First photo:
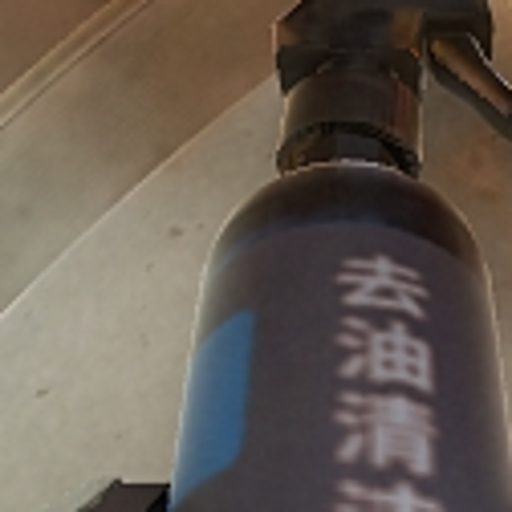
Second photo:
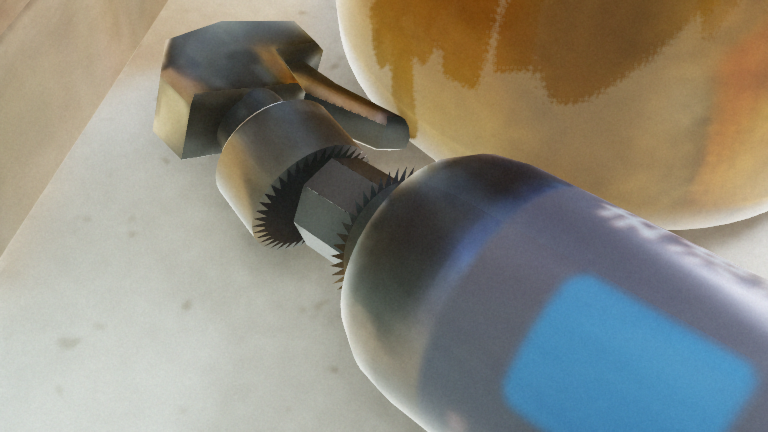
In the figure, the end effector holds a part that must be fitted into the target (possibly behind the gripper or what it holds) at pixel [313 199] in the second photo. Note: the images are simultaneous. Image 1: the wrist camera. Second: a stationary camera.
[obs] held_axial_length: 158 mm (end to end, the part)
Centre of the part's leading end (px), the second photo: (332, 201)
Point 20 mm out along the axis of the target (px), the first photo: (341, 243)
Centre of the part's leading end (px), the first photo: (347, 173)
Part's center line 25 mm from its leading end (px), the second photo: (419, 256)
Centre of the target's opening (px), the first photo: (349, 167)
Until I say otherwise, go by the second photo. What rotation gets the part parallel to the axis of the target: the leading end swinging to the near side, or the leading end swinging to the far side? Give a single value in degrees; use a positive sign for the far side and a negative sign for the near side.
-10
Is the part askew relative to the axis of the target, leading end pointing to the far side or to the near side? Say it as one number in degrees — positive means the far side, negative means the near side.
10
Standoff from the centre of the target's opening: 5 mm
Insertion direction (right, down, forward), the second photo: [-0.58, -0.67, 0.47]
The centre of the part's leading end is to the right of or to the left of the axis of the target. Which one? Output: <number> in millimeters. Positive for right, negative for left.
3
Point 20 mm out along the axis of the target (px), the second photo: (367, 264)
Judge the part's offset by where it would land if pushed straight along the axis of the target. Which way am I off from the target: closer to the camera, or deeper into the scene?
Closer to the camera.
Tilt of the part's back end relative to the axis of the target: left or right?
Right
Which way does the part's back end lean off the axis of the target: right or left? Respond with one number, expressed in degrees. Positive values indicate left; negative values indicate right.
-14
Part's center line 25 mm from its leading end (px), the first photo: (346, 250)
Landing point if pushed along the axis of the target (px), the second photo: (319, 185)
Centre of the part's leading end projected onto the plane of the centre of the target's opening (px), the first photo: (348, 154)
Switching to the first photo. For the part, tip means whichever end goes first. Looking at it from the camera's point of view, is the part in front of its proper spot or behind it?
front
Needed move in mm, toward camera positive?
-4 mm
